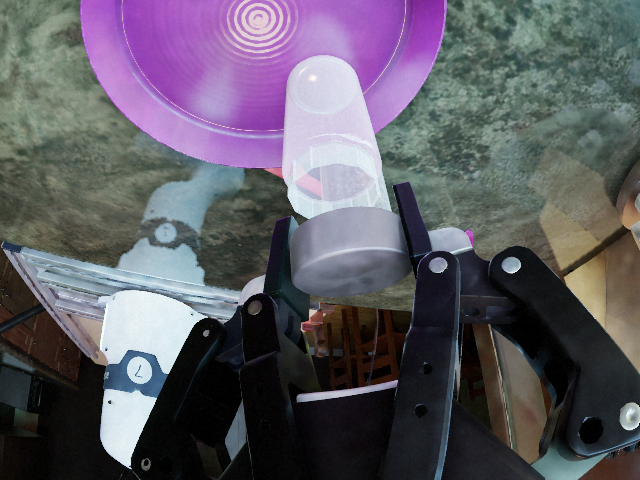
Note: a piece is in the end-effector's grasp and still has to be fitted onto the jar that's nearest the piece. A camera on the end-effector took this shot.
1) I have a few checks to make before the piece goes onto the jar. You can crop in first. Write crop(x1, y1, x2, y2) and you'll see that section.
crop(240, 90, 470, 320)
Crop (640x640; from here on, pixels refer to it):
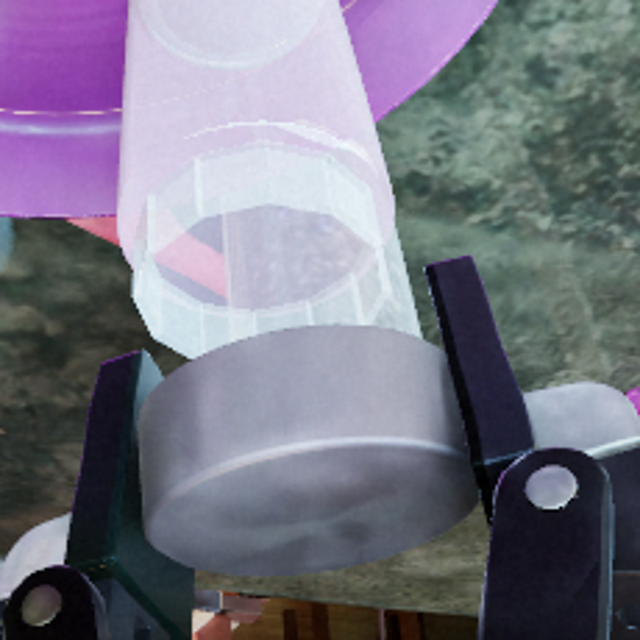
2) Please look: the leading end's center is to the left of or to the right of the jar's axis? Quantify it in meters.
right, 0.0033 m
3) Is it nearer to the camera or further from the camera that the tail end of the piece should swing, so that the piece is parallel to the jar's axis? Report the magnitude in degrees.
nearer, 6°
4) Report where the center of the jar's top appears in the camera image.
[264, 293]
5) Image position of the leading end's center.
[301, 415]
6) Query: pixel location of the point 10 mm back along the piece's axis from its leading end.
[312, 485]
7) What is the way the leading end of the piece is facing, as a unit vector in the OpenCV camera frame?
[-0.10, -0.88, 0.47]
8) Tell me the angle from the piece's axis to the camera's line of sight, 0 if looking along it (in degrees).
62°
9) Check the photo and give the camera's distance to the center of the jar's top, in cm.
12.9 cm
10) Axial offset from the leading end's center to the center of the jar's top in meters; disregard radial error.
0.0200 m
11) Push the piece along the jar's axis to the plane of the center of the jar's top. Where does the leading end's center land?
[287, 300]
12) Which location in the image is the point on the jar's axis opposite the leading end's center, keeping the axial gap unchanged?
[275, 409]
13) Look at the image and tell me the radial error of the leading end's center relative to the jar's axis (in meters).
0.0039 m
